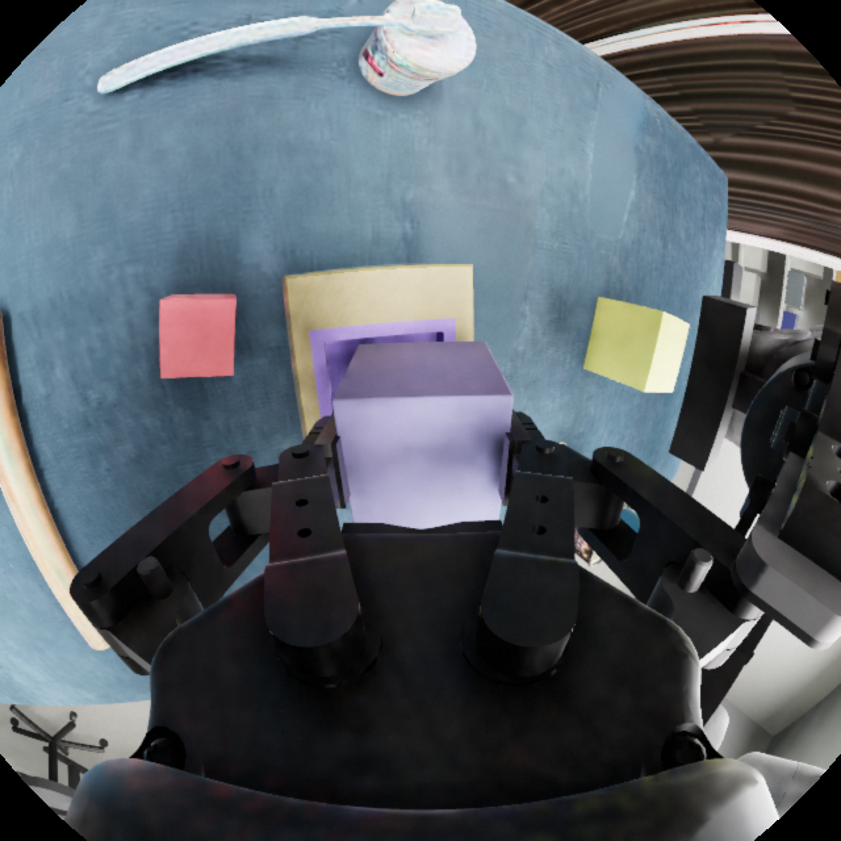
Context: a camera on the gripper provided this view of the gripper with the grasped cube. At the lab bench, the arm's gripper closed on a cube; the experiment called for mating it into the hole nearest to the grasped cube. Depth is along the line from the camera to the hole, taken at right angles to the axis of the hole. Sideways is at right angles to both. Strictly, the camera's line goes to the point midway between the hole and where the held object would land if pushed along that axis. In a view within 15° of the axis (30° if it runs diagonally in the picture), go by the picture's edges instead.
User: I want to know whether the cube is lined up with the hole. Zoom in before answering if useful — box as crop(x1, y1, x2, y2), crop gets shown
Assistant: crop(240, 290, 510, 560)
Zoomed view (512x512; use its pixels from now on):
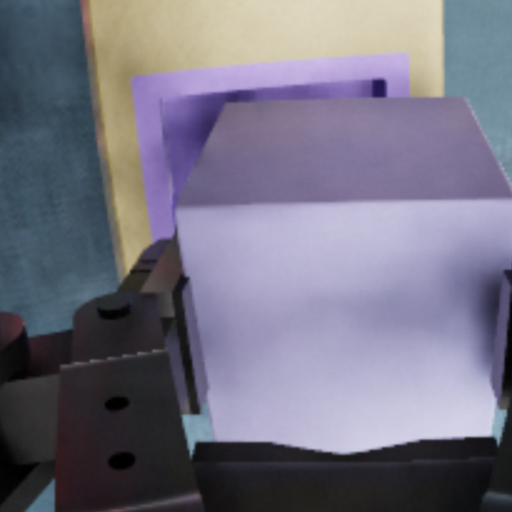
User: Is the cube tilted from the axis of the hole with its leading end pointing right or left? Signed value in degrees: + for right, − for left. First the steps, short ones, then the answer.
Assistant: Leading end at [348, 206]
50 mm back along its center line: [349, 345]
If it were straight, that would be at [414, 309]
The difference has a component of 73.8 px left
At about 6.34 px/mm, that's 73.8 / 6.34 = 11.6 mm
Its tail end leans asin(11.6 / 50) = 13° that way, so its leading end points right
Answer: 13
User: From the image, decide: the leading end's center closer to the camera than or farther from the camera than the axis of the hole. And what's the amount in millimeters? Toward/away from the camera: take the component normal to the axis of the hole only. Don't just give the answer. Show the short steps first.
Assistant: Leading end at [348, 206], hole at [281, 195]
Gap along the axis ≈ 10.0 mm
Pushed straight in, it lands at [339, 192]
Its miss has a component of 23.4 px farther from the camera
Scale that way ≈ 4.05 px/mm
Offset = 23.4 / 4.05 = 5.8 mm
Answer: Farther, 5.8 mm
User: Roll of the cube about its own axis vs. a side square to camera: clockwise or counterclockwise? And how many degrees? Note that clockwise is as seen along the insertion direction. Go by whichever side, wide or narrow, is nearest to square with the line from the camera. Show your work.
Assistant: Across its leading end, its midline runs from [235, 209] to [461, 203]
Square to the camera, that would run from [235, 207] to [461, 205]
So it's rolled about 1° counterclockwise
Answer: Counterclockwise, 1 deg
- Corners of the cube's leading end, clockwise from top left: [225, 101], [466, 95], [455, 298], [246, 302]
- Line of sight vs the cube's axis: 26 deg
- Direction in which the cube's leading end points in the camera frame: [0.00, -0.49, 0.87]
